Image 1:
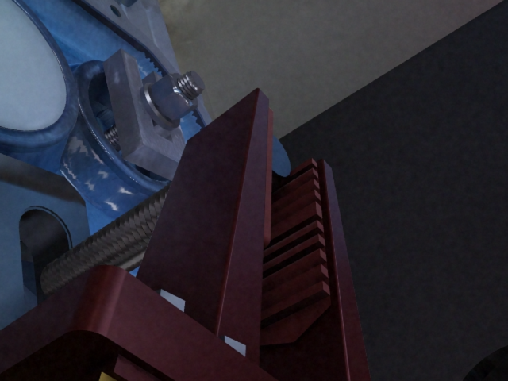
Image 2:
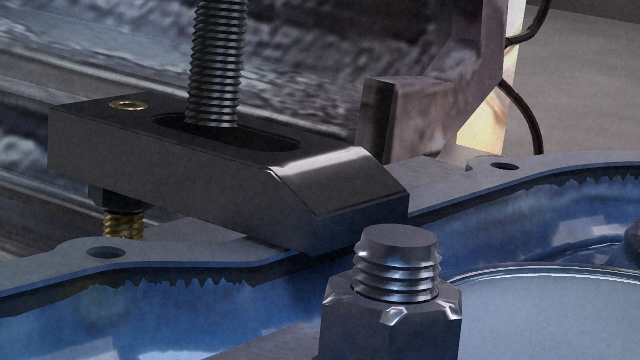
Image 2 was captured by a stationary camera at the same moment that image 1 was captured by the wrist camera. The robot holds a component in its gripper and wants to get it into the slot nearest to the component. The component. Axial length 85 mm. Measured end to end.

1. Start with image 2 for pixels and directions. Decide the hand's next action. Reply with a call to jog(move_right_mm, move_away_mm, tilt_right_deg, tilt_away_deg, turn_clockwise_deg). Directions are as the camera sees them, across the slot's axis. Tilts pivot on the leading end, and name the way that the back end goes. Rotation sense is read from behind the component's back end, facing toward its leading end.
jog(3.5, 0.1, -2, -9, 0)
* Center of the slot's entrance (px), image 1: x=50, y=277
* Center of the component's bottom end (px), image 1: x=62, y=283
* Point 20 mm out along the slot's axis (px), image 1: x=95, y=249
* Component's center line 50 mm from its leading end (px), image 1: x=171, y=216
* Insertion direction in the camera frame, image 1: [-0.81, 0.48, 0.34]
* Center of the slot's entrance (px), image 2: x=223, y=131
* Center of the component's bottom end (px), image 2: x=210, y=123
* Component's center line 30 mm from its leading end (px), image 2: x=220, y=14
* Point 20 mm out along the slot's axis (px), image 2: x=227, y=60
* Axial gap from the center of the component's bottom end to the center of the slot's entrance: 2.0 mm
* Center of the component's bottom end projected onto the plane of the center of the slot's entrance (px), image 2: x=210, y=130
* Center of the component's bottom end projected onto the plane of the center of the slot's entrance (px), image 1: x=58, y=285
